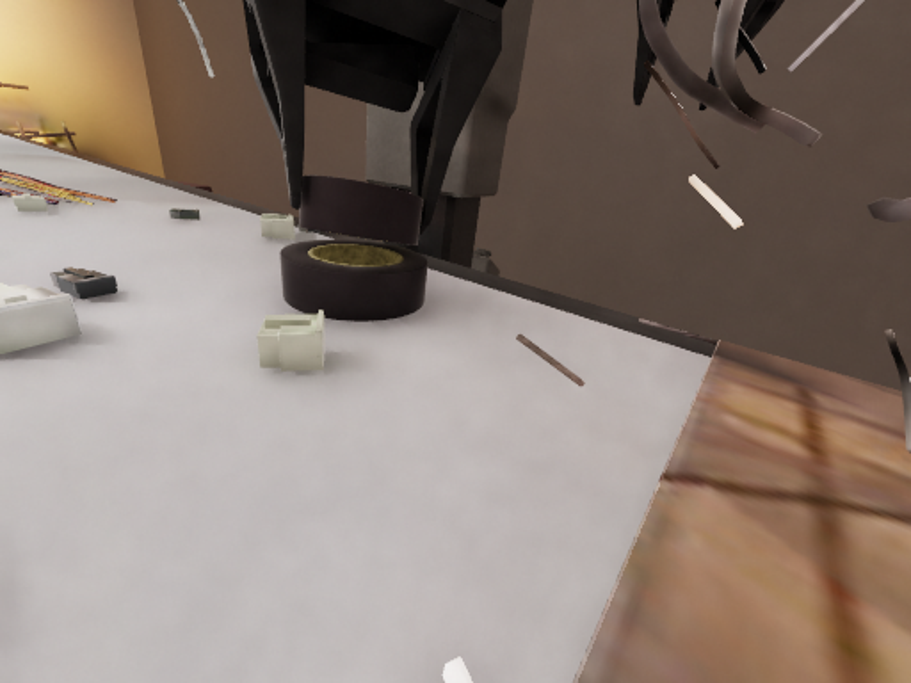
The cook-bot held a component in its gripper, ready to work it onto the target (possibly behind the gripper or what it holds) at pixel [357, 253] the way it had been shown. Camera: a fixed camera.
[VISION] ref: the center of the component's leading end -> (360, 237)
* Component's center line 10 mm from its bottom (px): (362, 212)
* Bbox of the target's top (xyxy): [279, 238, 427, 273]
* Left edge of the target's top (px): (280, 248)
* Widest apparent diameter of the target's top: 149 px
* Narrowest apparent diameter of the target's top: 33 px
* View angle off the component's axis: 89°
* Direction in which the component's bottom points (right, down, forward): [-0.15, 0.96, 0.23]
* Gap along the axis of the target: 7.8 mm
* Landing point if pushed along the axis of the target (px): (360, 255)
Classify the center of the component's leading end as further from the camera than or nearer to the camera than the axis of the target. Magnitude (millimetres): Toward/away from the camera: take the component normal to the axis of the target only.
Unclear from this view: somewhere between 12.0 mm nearer and 2.0 mm further. A closer look or another angle would help.
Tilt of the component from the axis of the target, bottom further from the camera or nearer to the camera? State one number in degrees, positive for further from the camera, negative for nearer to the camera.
-10
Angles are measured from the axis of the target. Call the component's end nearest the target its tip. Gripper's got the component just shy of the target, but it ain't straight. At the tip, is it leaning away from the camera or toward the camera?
Toward
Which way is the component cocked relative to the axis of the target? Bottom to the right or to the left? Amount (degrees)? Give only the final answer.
4° left
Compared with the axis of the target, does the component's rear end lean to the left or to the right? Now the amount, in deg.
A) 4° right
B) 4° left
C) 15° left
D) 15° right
A
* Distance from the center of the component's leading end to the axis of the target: 3.3 mm
